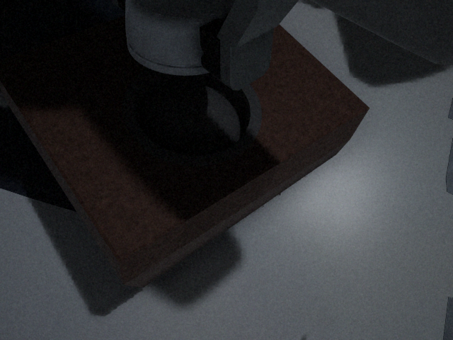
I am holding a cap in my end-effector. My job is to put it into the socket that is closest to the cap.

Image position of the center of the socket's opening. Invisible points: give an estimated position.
(193, 107)

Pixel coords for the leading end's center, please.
(183, 44)

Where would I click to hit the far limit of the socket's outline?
(196, 65)

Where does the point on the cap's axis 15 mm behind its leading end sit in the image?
(183, 5)

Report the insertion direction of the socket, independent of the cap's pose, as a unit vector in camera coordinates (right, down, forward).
[-0.13, 0.53, 0.84]

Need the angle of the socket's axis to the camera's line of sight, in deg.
40°

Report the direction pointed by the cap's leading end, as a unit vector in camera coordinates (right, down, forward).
[-0.07, 0.69, 0.72]

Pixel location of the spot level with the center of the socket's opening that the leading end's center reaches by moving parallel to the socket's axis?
(181, 85)

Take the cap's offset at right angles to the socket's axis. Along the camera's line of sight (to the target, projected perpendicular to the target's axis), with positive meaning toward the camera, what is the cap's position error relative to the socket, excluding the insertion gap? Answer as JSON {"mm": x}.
{"mm": -11}

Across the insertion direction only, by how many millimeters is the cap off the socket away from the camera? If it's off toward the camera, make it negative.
+11 mm

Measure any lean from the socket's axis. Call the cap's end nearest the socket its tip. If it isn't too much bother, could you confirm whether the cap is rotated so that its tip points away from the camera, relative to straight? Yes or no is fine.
No

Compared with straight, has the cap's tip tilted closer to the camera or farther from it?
Closer to the camera.

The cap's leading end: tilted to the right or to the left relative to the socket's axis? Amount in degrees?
Right, 3°

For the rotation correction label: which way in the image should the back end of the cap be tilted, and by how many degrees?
Right, 3°
